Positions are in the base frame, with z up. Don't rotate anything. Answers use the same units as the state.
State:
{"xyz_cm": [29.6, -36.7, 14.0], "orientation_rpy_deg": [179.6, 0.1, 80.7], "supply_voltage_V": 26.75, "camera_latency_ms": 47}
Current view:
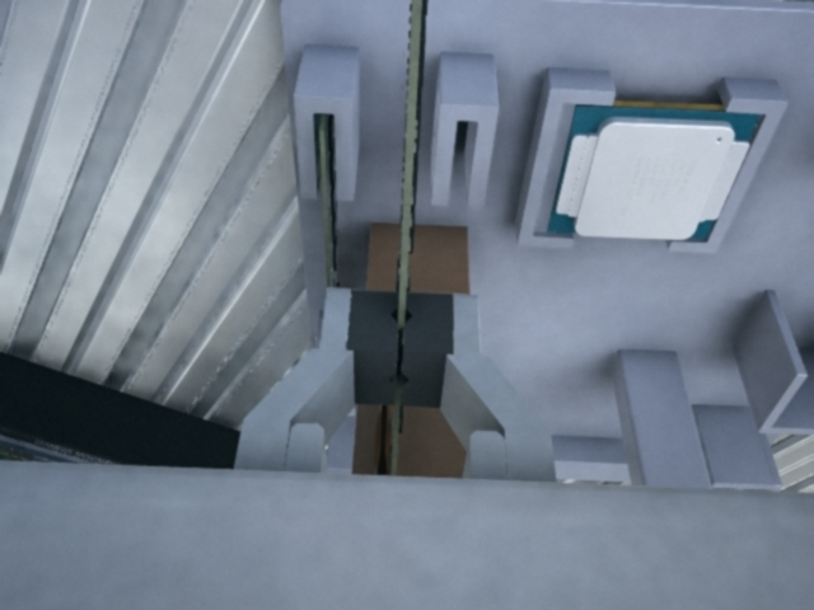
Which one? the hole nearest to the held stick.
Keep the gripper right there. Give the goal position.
[29.6, -36.7, 14.0]

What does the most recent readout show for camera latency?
47 ms
